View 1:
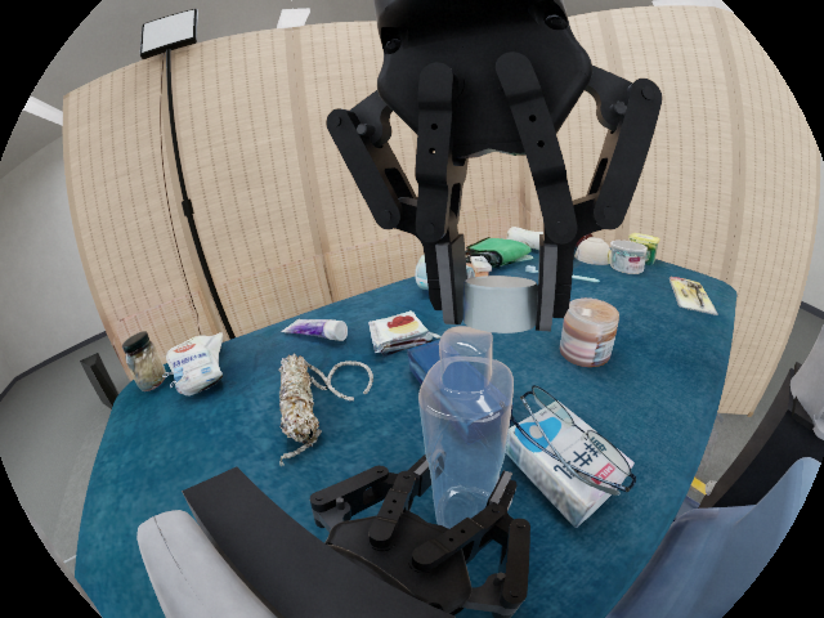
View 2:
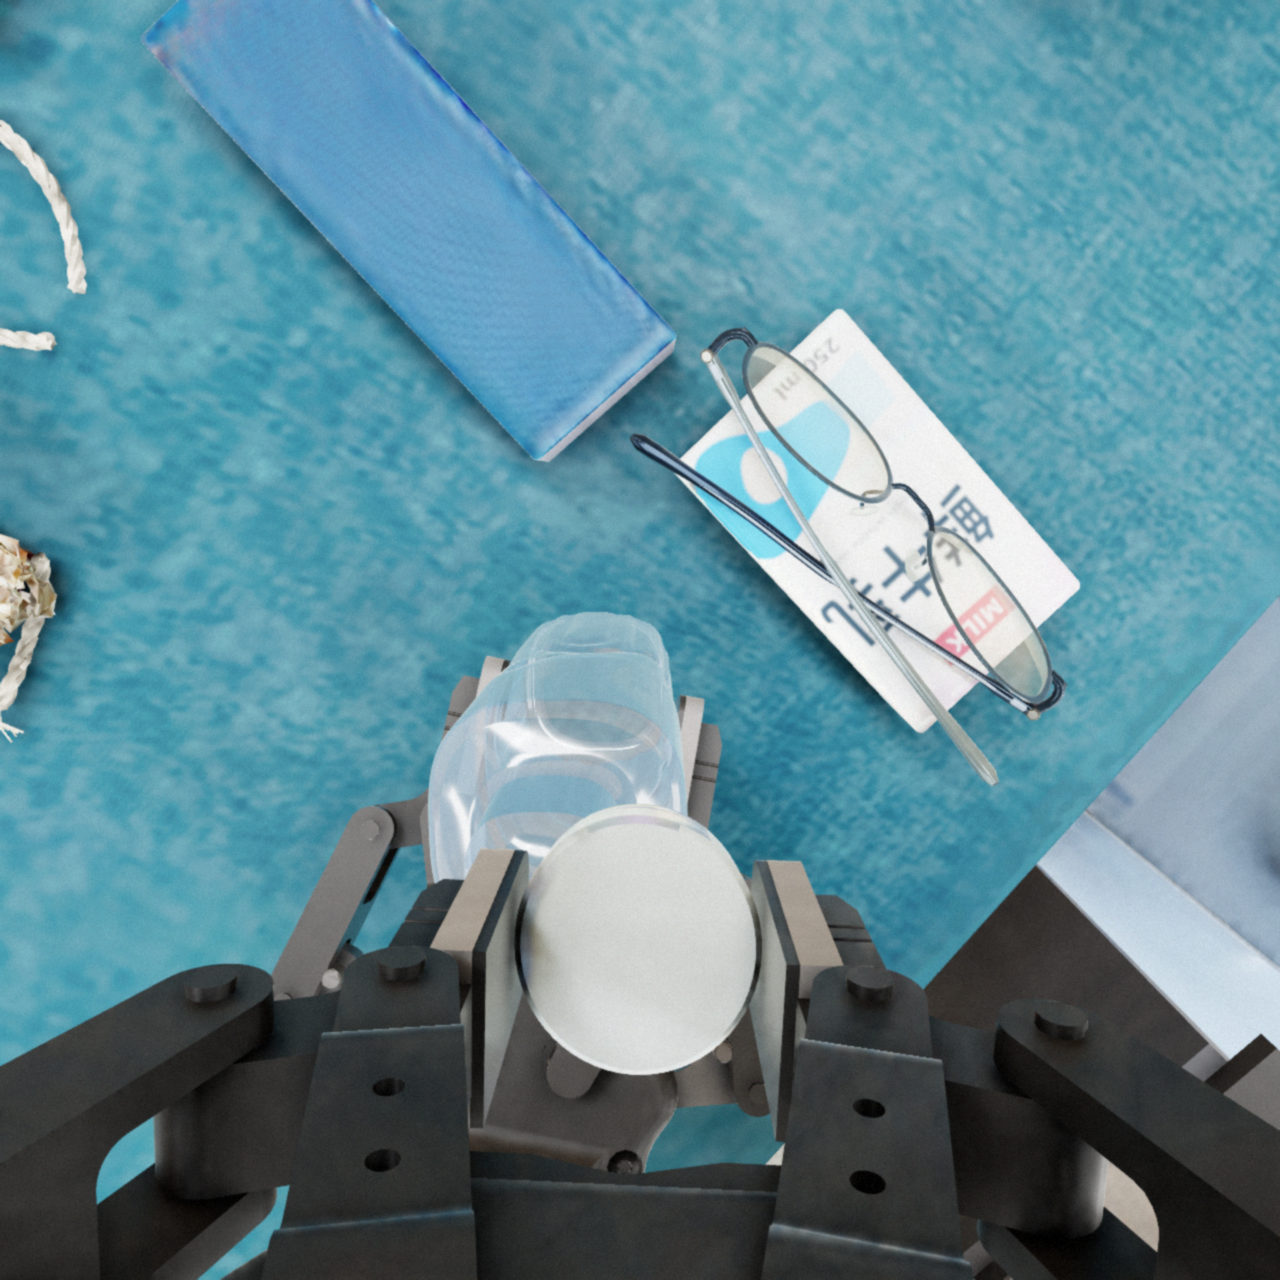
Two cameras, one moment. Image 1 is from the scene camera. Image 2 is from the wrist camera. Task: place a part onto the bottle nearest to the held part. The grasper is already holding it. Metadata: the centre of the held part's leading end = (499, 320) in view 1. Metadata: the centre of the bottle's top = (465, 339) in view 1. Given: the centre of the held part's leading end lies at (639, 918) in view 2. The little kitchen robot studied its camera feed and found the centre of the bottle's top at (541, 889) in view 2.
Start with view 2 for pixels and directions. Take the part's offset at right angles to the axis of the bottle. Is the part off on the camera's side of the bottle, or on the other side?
the camera's side
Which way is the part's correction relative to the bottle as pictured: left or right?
Left
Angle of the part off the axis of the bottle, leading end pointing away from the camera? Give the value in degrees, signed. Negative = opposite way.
12
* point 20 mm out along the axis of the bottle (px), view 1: (464, 301)
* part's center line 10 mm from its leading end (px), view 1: (500, 299)
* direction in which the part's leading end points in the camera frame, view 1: [0.03, 0.97, 0.25]
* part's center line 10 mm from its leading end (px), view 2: (638, 933)
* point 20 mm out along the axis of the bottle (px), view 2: (526, 945)
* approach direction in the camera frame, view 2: [0.01, -0.16, 0.99]
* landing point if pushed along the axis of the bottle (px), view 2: (640, 889)
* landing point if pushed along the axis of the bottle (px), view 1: (499, 341)
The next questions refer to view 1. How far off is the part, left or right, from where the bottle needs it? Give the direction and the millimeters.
16 mm right
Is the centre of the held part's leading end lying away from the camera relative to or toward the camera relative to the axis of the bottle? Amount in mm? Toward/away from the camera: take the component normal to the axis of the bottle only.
2 mm toward
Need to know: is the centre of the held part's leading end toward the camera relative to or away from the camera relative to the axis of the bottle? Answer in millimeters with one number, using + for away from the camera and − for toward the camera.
-2
